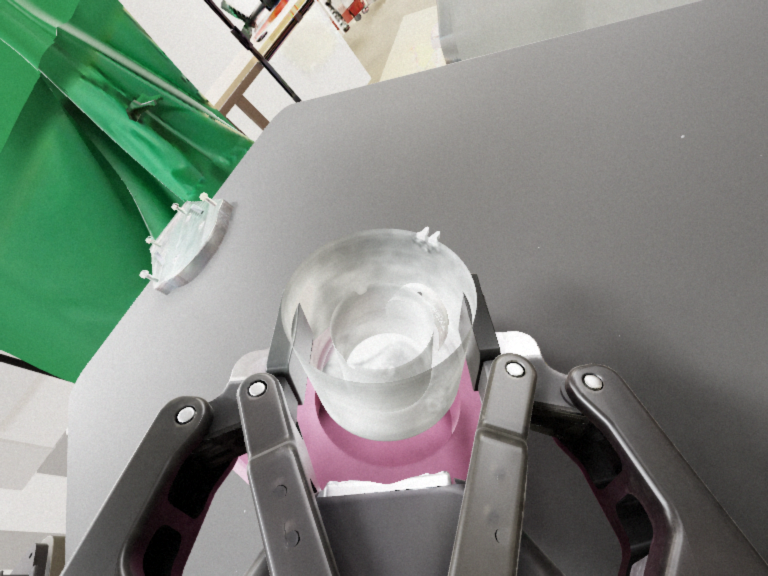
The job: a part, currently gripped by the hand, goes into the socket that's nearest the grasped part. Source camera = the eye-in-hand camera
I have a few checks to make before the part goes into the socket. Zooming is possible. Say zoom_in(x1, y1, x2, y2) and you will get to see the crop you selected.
zoom_in(280, 180, 580, 480)
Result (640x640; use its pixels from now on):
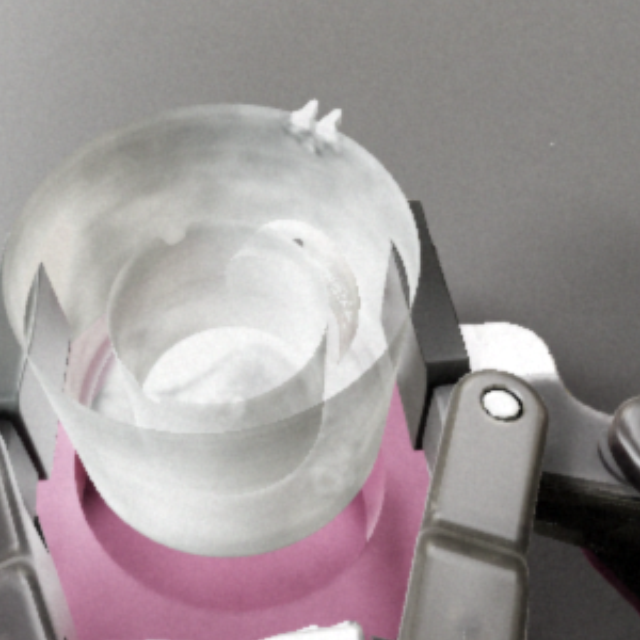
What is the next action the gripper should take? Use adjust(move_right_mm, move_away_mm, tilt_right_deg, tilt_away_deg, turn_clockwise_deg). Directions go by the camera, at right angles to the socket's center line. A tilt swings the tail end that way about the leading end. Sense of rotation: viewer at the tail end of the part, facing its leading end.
adjust(1.1, -6.1, 6, 7, 0)
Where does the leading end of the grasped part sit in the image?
x=230, y=404
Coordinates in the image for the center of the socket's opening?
x=230, y=452
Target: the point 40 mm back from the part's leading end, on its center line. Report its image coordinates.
x=213, y=280
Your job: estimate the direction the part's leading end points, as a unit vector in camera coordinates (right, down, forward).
[0.07, 0.64, 0.76]
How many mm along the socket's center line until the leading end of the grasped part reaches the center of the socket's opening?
7 mm
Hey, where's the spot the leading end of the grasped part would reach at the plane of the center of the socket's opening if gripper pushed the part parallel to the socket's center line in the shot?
x=227, y=424
